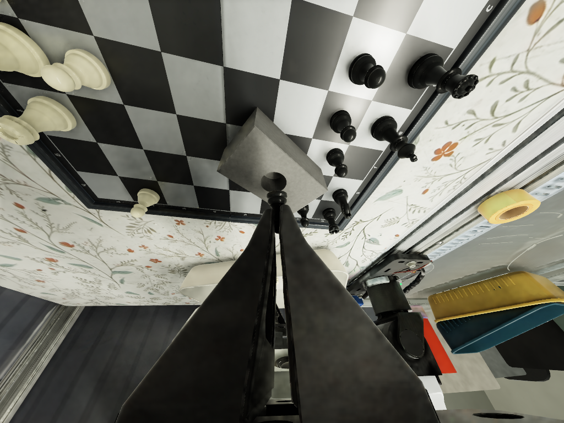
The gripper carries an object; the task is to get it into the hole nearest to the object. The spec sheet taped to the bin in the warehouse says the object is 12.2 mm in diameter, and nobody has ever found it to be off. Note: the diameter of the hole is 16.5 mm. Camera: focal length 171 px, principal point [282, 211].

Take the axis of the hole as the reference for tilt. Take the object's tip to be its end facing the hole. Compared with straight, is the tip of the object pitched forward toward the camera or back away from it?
The tip is pitched forward toward the camera.
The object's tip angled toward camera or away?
toward
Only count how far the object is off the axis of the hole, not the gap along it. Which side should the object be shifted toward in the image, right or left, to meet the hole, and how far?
Left, 1.9 mm
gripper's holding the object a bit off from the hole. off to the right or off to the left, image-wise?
to the right
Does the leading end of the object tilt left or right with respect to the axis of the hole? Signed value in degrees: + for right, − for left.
-1.7
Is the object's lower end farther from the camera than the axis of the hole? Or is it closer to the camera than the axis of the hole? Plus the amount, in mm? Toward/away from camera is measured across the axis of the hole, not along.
0.5 mm farther
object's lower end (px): [276, 194]
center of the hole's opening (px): [273, 182]
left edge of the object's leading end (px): [266, 194]
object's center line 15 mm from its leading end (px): [278, 218]
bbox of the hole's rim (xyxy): [260, 172, 286, 192]
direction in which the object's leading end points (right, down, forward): [-0.06, -0.96, 0.26]
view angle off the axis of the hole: 39.3 degrees
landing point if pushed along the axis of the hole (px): [276, 183]
